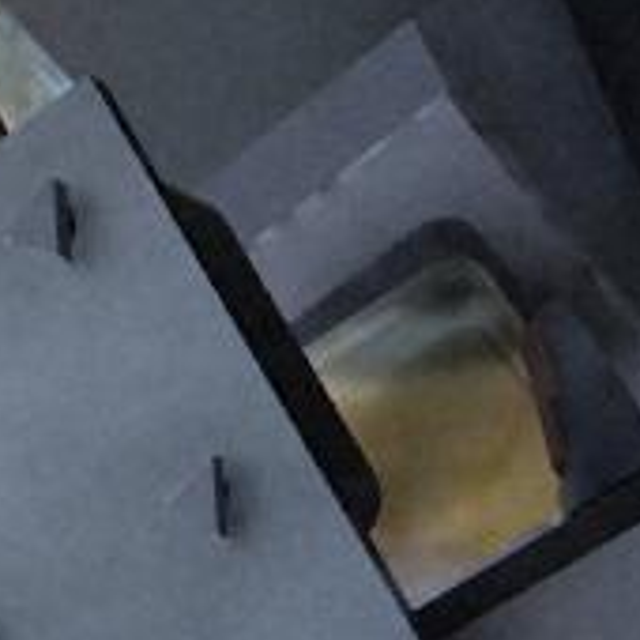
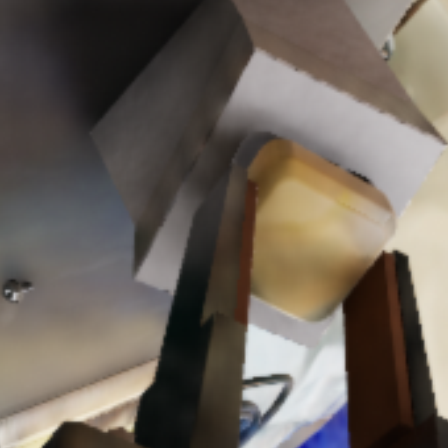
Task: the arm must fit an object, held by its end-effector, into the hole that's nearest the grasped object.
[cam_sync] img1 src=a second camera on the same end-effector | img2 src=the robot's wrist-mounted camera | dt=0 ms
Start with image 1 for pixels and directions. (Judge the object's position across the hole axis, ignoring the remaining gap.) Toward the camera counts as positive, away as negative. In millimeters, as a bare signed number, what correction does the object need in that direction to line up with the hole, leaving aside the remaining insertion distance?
2.3
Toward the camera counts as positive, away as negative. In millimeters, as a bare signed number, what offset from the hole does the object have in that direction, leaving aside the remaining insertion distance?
-2.3
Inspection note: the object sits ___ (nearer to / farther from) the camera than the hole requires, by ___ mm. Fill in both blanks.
Farther from, 2.3 mm
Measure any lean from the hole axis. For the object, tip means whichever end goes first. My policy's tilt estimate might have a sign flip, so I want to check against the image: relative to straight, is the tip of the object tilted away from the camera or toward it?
The tip is tilted away from the camera.
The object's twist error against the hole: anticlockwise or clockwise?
The twist error is clockwise.
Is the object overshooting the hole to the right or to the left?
left
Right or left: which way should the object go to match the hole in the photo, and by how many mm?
Right, 0.8 mm
